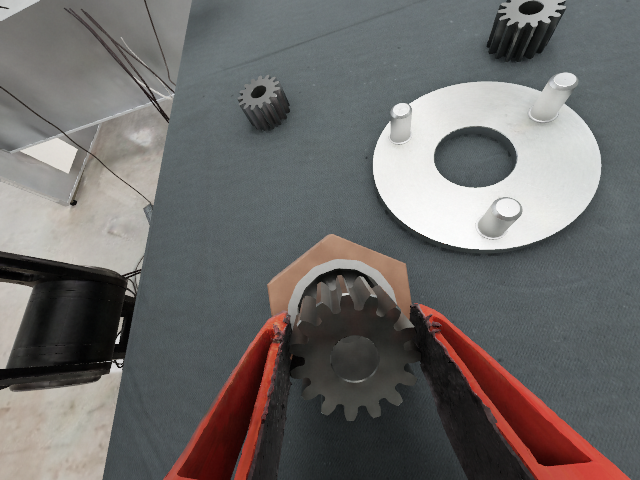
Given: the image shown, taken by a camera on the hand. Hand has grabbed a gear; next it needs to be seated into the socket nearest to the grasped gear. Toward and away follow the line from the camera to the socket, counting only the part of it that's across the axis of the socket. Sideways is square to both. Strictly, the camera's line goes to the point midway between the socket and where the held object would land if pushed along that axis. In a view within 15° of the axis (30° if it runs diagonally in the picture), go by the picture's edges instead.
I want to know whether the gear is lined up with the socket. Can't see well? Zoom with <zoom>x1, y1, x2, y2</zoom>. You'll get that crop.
<zoom>240, 190, 440, 390</zoom>
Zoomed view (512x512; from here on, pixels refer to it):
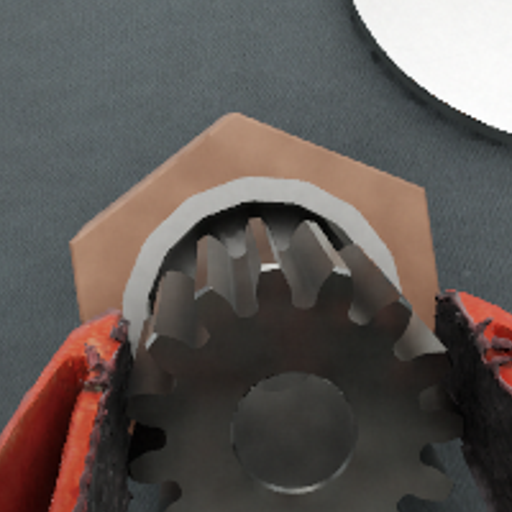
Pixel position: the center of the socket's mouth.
(265, 319)
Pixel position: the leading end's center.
(273, 345)
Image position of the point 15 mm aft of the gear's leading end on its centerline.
(284, 390)
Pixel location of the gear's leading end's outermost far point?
(331, 457)
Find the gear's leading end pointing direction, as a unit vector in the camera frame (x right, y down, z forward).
[0.01, -0.09, 1.00]
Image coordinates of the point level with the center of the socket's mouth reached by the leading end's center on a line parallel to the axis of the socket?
(262, 322)
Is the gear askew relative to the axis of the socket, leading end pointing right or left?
Right
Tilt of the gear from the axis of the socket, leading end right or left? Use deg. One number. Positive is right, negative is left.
6
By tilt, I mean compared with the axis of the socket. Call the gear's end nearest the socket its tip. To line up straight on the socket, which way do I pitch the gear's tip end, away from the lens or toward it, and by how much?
Away from the lens, 3°
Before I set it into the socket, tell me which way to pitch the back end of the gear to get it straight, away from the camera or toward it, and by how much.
Toward the camera by 3°
